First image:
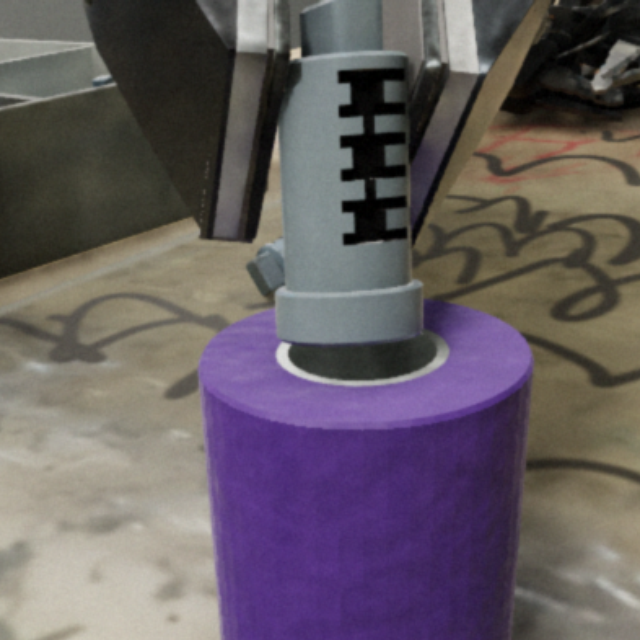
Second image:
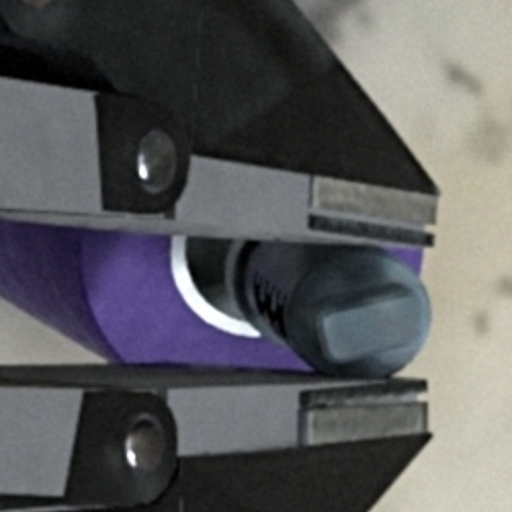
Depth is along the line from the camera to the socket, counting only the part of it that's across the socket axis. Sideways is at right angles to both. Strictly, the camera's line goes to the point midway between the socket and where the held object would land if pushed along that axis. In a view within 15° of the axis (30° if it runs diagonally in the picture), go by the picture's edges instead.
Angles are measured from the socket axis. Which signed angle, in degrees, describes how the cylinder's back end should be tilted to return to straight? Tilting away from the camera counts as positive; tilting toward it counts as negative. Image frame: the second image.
+12°
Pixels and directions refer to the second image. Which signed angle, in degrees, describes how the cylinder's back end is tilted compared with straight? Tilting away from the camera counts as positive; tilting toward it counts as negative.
-12°
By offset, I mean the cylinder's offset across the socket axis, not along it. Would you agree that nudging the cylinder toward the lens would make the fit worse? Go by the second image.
No
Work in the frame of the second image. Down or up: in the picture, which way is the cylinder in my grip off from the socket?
down
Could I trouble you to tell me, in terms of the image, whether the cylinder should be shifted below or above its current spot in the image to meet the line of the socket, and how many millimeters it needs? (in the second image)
Above, 0.6 mm
